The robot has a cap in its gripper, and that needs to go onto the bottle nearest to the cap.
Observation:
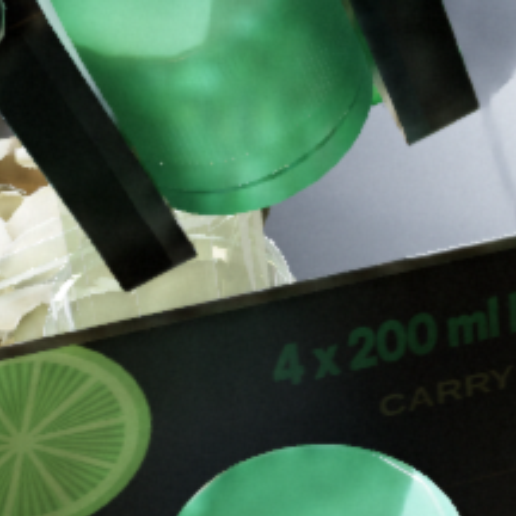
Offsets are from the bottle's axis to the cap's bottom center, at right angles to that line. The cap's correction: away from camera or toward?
Away from the camera.
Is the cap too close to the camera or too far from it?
Too close
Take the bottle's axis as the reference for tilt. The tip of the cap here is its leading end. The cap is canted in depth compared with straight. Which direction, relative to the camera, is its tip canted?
Away from the camera
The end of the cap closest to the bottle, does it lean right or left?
It leans right.
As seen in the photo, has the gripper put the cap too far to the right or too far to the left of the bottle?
It has put it too far to the right.
